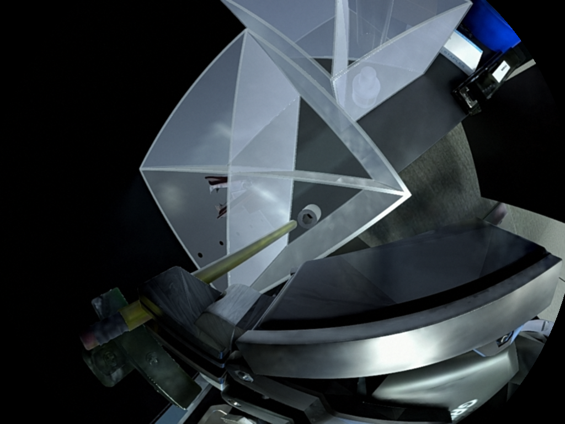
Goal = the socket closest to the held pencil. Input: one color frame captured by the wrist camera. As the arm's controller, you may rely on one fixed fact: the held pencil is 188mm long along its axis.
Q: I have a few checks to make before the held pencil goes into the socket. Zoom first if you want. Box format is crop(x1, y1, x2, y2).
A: crop(260, 170, 360, 270)
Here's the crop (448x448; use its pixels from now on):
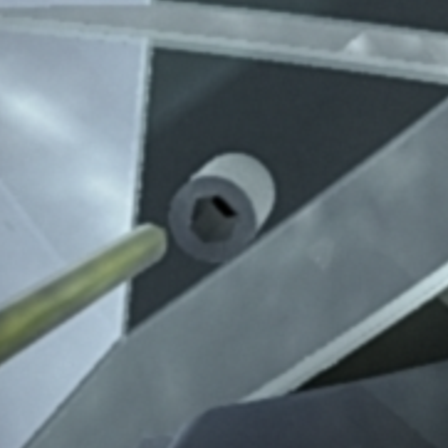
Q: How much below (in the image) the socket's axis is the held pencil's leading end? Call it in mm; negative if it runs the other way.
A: -5.0
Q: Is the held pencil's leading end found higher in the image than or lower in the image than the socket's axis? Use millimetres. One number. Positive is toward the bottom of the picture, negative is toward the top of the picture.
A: -5.0
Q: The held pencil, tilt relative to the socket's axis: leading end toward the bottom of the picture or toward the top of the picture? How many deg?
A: Down, 2 degrees
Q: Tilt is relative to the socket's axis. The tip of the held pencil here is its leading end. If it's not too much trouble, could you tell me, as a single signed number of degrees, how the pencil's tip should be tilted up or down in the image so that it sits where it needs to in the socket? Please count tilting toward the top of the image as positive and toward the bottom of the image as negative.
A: +2°
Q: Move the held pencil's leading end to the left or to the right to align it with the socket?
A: Right
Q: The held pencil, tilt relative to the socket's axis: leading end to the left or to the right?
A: Right
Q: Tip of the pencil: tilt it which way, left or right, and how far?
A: 6° to the left
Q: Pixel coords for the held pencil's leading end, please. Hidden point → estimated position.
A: [168, 230]
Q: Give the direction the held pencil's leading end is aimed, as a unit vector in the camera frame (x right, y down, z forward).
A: [0.40, -0.16, 0.90]
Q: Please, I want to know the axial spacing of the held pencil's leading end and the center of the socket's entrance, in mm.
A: 33.0 mm
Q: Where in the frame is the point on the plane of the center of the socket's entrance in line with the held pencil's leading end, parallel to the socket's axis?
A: [200, 199]
